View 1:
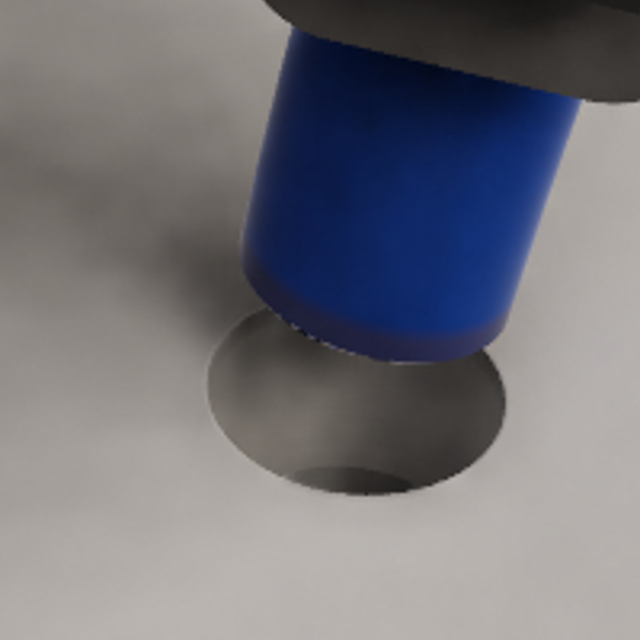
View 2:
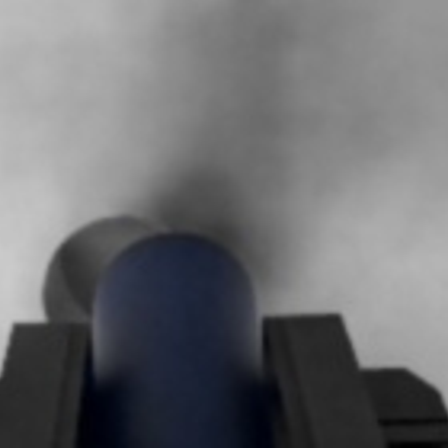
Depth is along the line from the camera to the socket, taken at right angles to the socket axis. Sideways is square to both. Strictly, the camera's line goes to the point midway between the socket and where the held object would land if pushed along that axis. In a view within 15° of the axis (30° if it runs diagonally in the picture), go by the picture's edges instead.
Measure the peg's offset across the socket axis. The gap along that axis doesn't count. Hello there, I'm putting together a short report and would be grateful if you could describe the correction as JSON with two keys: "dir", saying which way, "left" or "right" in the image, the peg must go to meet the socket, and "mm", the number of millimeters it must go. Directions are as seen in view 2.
{"dir": "left", "mm": 5.1}
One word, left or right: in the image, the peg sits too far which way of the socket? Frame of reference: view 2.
right
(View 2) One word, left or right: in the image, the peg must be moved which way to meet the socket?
left
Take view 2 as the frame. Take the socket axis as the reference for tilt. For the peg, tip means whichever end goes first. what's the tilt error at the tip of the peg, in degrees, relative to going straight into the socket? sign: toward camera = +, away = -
+7°
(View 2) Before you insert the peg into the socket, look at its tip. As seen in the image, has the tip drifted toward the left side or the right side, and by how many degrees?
The left side, 6 degrees
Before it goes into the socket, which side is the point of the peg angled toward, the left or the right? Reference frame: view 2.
It's angled toward the left.
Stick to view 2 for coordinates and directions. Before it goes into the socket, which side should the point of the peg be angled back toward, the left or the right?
It should be angled back toward the right.
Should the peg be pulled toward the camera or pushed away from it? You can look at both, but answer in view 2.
pushed
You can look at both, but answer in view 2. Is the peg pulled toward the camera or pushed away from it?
pulled
